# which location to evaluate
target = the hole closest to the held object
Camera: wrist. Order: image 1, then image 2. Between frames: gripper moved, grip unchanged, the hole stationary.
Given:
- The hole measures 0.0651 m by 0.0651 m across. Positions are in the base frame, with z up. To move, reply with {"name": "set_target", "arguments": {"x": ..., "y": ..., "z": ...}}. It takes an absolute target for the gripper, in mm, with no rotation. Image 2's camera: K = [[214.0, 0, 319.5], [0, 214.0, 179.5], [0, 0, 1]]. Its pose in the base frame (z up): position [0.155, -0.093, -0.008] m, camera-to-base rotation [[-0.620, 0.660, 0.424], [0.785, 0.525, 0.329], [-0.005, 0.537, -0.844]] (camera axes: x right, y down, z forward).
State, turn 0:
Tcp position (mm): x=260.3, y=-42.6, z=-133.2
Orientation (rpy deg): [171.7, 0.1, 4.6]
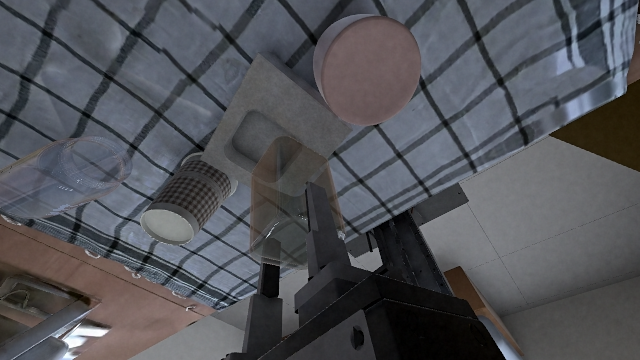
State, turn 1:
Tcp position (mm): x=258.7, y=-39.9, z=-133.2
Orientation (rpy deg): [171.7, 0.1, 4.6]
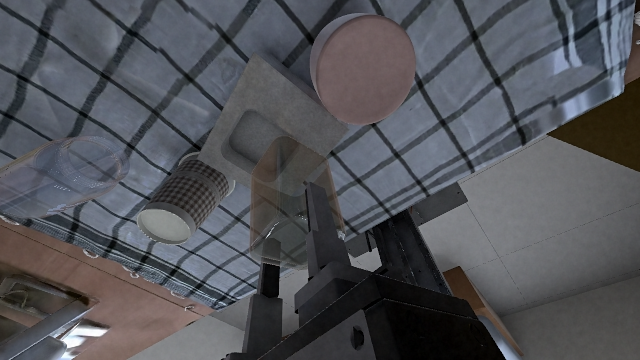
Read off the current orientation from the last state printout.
[171.7, 0.1, 4.6]
